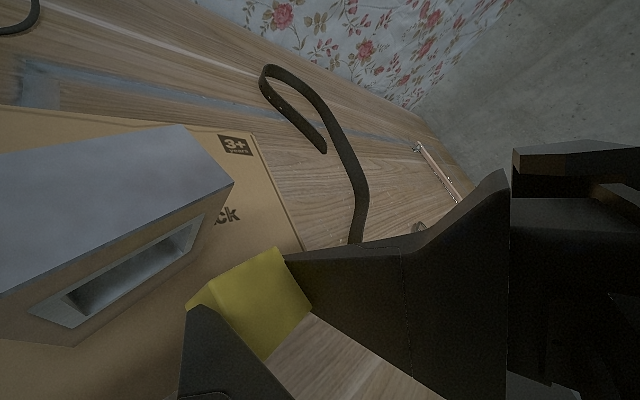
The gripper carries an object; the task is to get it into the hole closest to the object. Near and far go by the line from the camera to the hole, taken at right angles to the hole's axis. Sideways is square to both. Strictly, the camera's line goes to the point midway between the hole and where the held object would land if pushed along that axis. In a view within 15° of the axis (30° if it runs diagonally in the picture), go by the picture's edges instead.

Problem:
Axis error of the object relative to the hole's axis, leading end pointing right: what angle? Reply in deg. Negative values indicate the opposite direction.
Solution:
13

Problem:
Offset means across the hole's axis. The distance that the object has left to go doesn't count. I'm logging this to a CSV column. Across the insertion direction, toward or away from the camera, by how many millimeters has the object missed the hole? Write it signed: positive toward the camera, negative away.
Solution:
-4

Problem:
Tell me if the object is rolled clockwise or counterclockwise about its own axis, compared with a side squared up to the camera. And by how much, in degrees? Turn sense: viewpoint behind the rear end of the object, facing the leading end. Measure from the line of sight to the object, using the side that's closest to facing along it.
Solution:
26° clockwise

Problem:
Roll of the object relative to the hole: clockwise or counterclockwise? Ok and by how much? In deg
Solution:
7° clockwise

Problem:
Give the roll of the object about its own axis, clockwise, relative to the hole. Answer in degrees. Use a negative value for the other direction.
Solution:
7

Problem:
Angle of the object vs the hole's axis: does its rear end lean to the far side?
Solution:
no

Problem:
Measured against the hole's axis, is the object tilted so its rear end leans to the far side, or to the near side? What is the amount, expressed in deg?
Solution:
3° to the near side

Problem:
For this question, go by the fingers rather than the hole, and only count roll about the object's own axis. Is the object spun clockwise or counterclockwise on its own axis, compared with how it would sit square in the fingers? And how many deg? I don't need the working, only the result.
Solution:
8° clockwise

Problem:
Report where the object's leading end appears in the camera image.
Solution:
(231, 273)

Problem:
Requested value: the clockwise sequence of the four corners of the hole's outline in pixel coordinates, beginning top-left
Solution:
(58, 298), (193, 222), (182, 253), (86, 316)

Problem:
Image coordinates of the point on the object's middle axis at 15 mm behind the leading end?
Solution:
(253, 312)

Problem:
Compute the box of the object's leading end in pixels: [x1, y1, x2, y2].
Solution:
[182, 244, 276, 305]

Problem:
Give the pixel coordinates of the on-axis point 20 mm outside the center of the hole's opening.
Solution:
(189, 319)

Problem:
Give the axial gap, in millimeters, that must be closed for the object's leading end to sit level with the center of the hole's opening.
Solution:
18 mm

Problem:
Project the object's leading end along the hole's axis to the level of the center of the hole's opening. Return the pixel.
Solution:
(196, 234)
